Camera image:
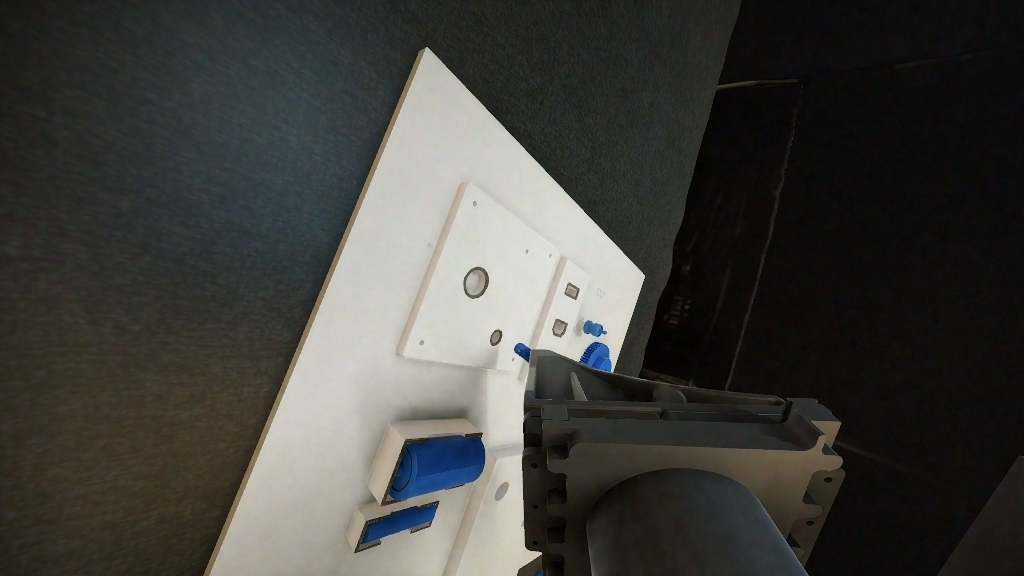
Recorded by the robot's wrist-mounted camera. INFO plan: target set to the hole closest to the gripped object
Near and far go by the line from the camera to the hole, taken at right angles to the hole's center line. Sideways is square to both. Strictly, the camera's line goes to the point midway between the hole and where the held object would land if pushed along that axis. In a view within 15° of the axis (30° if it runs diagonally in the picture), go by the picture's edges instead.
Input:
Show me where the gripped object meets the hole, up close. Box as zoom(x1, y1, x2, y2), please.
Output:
zoom(470, 290, 570, 390)
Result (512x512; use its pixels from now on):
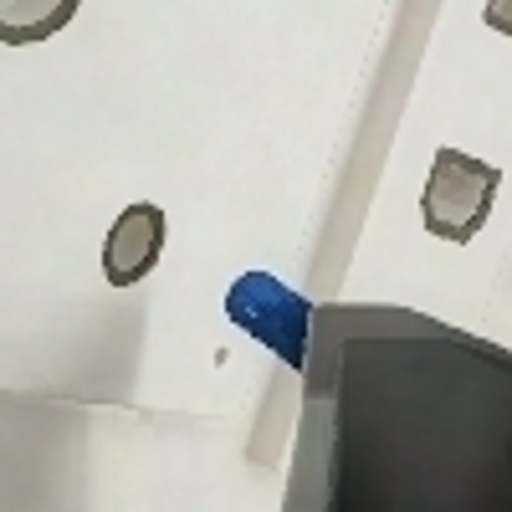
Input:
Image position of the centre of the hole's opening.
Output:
(134, 244)
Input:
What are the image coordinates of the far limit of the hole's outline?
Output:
(152, 252)
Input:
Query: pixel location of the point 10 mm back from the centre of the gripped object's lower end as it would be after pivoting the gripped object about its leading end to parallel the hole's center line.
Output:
(304, 321)
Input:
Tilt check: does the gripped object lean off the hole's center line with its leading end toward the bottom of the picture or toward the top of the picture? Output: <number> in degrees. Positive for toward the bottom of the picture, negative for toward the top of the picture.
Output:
-8
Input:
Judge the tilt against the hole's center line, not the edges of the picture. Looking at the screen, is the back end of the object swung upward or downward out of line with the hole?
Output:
downward
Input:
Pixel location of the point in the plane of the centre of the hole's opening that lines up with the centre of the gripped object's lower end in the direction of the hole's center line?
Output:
(135, 244)
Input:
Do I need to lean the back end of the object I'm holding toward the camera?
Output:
No.
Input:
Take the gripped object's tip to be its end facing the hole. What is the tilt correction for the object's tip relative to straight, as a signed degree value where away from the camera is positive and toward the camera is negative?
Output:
-9°
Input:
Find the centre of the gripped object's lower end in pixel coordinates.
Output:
(249, 296)
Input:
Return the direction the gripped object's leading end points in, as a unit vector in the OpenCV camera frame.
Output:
[-0.56, -0.27, 0.79]
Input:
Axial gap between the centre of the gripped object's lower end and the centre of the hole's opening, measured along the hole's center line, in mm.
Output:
22.7 mm
